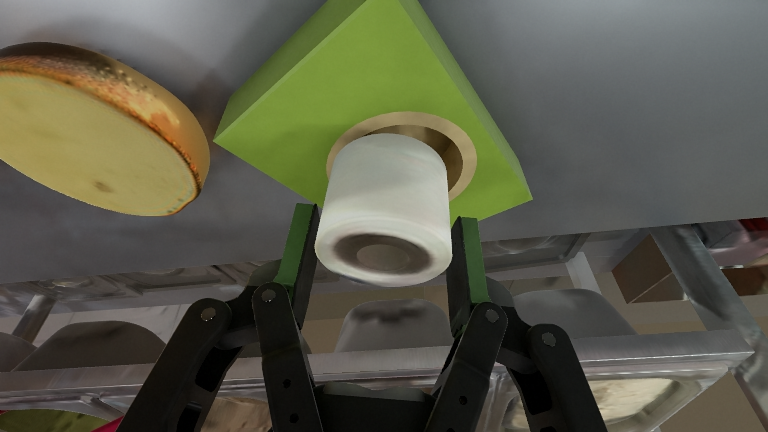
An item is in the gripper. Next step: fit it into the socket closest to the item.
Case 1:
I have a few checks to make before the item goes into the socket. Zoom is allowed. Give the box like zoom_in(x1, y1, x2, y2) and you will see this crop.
zoom_in(280, 30, 580, 330)
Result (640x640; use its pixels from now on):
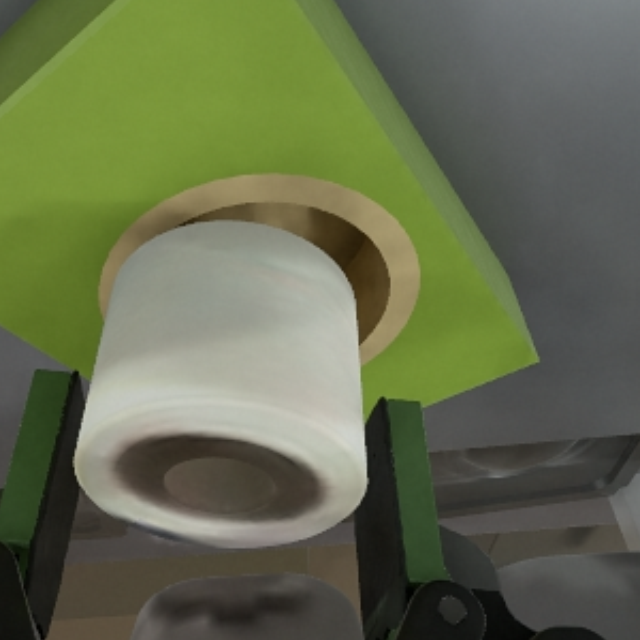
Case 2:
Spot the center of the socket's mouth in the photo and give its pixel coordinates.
(258, 306)
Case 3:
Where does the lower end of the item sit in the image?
(232, 314)
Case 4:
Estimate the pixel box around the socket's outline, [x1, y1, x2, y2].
[128, 202, 389, 382]
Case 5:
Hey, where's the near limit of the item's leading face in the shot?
(224, 217)
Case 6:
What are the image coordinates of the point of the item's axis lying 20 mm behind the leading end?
(227, 381)
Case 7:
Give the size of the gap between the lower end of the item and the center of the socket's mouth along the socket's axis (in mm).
3.2
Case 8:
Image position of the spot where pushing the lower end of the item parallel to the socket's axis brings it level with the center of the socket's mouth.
(231, 305)
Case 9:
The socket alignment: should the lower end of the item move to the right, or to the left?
Right
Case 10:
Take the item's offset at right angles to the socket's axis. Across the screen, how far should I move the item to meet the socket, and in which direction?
6.4 mm to the right
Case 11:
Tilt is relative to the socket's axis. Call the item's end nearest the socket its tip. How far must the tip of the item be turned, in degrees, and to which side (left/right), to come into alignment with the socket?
5 degrees, left
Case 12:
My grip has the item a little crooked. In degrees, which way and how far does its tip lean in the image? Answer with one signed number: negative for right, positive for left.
-5°
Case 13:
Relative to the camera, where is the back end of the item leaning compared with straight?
Toward the camera
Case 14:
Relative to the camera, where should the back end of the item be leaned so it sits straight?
Away from the camera
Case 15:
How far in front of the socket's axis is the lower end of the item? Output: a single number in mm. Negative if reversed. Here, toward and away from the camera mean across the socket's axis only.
+1.0
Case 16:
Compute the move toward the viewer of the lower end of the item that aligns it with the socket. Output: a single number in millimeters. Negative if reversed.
-1.0
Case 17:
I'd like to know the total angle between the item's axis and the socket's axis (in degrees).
6
